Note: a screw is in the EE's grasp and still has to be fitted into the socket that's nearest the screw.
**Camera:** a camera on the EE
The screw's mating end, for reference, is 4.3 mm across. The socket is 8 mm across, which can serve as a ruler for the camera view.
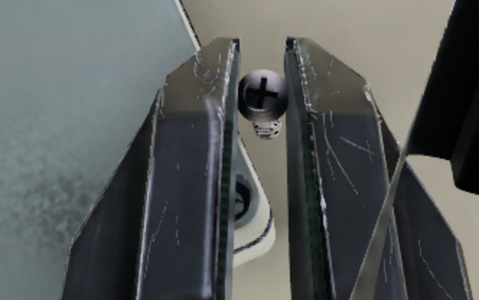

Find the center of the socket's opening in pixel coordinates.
[224, 197]
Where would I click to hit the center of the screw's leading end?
[267, 128]
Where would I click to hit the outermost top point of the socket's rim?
[224, 170]
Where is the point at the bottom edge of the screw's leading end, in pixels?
[267, 141]
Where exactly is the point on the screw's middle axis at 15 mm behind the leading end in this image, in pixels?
[264, 107]
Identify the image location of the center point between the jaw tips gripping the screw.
[261, 49]
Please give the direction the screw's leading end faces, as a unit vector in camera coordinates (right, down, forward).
[0.05, 0.24, 0.97]
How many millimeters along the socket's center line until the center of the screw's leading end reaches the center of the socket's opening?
Can't tell exactly from nearly end-on: about 0 to 5 mm. A side view would help.
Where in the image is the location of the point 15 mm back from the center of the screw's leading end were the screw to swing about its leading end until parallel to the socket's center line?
[263, 106]
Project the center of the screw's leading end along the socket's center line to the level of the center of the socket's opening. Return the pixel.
[267, 128]
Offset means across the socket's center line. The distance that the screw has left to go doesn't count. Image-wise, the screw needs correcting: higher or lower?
Lower
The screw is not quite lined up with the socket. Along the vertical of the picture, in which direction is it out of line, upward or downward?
Upward
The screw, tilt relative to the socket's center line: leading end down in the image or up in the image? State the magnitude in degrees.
Up, 1°
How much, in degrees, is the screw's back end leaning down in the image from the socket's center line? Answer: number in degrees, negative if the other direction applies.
1
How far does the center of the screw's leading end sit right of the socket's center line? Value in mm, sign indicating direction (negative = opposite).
6.8
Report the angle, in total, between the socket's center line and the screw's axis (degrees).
1°
